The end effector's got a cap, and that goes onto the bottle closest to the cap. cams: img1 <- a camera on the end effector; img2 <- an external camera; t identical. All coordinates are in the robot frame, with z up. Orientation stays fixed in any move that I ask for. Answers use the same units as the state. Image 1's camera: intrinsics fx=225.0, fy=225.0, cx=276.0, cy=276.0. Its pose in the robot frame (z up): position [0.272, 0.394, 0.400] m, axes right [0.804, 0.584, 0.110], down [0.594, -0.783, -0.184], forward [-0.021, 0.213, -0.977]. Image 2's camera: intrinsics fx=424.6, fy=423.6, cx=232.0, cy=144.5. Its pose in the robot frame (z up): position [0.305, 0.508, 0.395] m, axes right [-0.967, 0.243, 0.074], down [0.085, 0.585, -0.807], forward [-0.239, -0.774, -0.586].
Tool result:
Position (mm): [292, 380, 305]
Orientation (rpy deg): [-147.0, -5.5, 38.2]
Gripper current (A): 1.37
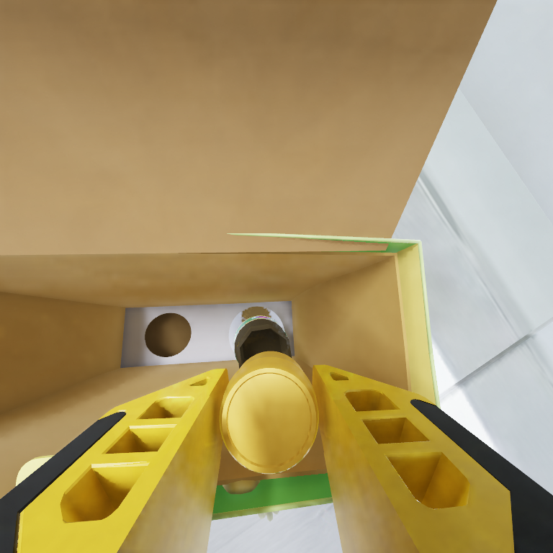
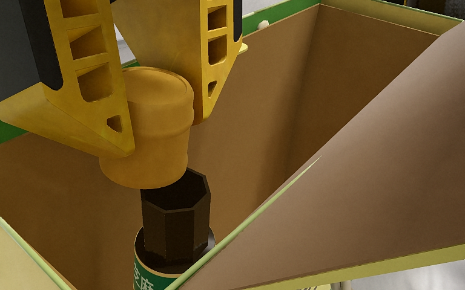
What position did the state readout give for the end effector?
[292, 380, 305]
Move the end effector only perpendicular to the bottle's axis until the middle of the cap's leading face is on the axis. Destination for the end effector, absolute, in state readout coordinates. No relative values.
[281, 391, 305]
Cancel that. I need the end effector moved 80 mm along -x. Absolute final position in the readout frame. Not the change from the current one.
[212, 380, 305]
